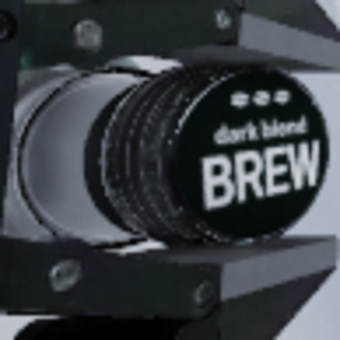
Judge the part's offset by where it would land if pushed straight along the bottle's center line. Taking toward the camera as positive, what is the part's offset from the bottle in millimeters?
-2 mm

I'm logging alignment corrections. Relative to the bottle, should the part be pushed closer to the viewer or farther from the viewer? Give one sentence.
It should be pushed closer to the viewer.

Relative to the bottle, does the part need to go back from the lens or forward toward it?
Forward toward the lens, 2 mm.

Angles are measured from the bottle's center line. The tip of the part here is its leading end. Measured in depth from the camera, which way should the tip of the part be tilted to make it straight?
Toward the camera

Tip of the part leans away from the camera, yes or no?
Yes
